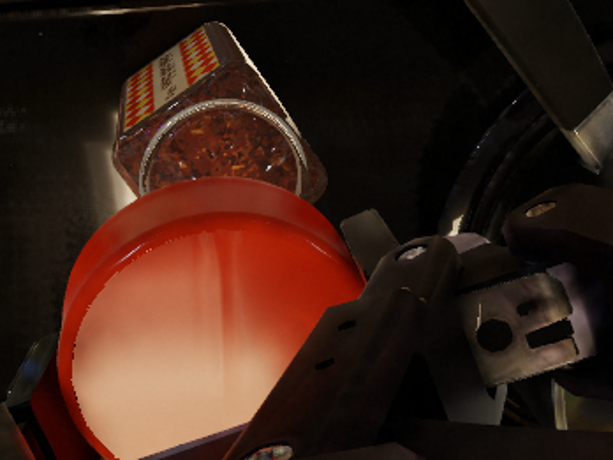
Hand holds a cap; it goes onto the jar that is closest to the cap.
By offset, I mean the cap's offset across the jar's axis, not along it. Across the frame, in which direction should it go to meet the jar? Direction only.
right
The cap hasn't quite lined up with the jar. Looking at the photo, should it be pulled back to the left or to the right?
It should be pulled back to the right.
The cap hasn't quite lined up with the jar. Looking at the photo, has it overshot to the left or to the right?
It has overshot to the left.
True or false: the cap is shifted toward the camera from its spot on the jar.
True
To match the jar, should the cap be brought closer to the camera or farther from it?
Farther
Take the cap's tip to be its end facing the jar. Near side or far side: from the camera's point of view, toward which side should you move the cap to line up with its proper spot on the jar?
Far side
